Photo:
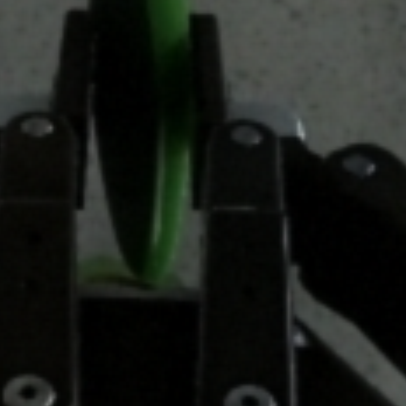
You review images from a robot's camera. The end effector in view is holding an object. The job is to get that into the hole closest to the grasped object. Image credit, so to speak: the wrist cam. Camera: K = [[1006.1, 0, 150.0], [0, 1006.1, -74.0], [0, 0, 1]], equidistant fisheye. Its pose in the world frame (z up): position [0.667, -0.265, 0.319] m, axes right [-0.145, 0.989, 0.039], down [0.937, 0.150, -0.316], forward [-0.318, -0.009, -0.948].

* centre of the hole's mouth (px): [127, 296]
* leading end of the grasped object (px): [150, 280]
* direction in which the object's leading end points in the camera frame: [0.05, 0.97, 0.24]
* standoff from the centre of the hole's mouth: 5.3 mm
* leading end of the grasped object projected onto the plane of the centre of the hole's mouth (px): [145, 299]
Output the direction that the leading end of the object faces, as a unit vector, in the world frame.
[0.82, 0.19, -0.53]
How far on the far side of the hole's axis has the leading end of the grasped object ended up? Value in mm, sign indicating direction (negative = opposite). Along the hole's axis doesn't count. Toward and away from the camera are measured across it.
+0.5
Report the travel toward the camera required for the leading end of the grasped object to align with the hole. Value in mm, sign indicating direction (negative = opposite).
+0.5
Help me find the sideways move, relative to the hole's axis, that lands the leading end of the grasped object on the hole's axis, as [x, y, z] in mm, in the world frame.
[-0.2, -4.2, 0.3]
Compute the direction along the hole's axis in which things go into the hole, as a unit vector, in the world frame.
[0.88, -0.07, -0.46]
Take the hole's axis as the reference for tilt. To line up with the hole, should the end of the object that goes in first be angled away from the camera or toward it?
toward
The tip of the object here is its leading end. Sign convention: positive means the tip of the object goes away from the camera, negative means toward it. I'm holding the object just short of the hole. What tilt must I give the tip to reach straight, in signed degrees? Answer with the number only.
-6
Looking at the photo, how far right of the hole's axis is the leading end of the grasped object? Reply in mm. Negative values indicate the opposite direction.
+4.2
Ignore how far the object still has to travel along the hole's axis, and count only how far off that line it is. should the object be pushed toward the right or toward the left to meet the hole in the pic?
toward the left
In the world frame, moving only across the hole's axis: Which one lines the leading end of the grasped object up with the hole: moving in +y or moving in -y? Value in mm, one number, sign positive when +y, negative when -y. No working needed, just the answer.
-4.2
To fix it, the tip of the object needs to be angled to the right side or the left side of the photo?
It needs to be angled to the left side.
